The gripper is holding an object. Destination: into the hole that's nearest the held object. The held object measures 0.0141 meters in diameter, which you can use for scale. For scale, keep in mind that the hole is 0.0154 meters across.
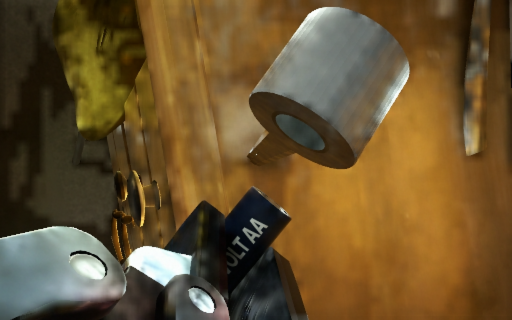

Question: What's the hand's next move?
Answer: Tilt the object's back end 6° right and 15° toward the camera, pivoting on its leading end. Move the object 0.42 cm left and 0.54 cm toward the camera. Then guide it straight in.
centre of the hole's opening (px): (299, 132)
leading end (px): (272, 201)
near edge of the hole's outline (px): (305, 123)
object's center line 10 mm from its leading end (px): (249, 229)
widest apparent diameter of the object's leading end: 52 px
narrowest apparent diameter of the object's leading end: 4 px
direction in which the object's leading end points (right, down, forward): [0.63, -0.77, -0.02]
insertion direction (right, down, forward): [0.55, -0.80, 0.25]
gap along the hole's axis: 1.86 cm
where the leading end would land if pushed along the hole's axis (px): (308, 146)
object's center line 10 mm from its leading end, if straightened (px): (252, 232)
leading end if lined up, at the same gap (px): (261, 188)
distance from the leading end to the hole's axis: 0.69 cm
